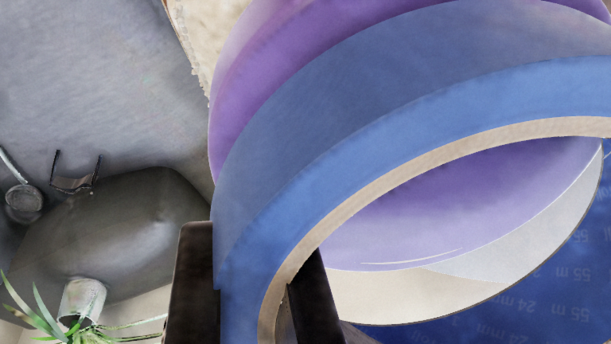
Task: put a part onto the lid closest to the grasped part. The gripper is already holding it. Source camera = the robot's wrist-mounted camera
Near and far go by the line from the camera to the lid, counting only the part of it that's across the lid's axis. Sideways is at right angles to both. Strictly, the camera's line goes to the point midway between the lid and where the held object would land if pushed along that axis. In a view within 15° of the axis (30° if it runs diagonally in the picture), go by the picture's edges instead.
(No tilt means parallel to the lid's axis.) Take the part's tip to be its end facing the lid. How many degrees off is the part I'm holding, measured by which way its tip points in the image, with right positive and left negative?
-6°
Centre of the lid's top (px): (411, 161)
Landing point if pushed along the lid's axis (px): (419, 183)
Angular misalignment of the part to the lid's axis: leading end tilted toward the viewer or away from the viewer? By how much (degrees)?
Away, 5°
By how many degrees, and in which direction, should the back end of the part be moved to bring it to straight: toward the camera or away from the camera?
5°, away from the camera
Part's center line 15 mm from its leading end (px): (462, 274)
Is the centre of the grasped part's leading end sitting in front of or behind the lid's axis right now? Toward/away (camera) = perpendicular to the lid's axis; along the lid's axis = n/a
Behind
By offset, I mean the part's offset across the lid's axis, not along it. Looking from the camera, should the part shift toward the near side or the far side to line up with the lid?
Near side
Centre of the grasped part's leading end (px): (433, 222)
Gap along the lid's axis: 12.0 mm
